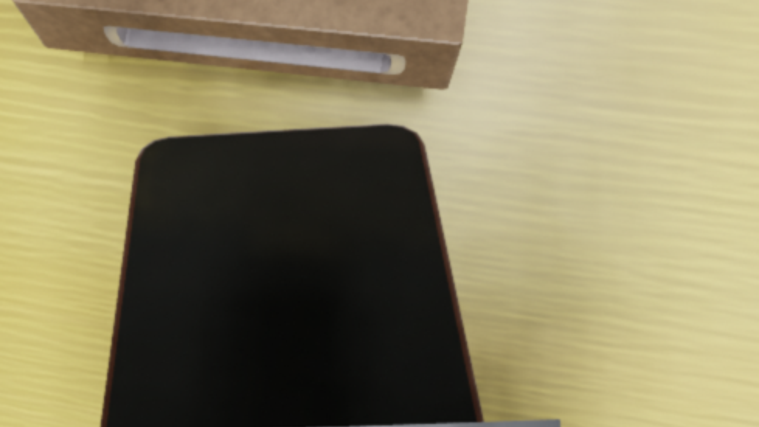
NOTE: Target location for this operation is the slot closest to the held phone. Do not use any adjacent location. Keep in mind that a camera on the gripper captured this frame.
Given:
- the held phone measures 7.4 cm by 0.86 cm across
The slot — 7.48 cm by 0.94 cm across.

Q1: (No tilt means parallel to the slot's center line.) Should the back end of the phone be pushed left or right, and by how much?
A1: Left, 7.3°
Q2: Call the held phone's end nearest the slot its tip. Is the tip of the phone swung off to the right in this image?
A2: No.
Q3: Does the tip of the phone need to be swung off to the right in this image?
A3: Yes.
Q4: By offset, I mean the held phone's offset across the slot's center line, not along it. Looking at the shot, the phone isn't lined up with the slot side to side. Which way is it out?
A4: Right
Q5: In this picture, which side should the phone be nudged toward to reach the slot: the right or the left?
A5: It should be nudged toward the left.
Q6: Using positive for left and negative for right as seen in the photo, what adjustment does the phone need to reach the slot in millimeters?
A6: +11.2 mm
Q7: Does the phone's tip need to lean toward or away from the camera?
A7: It needs to lean toward the camera.
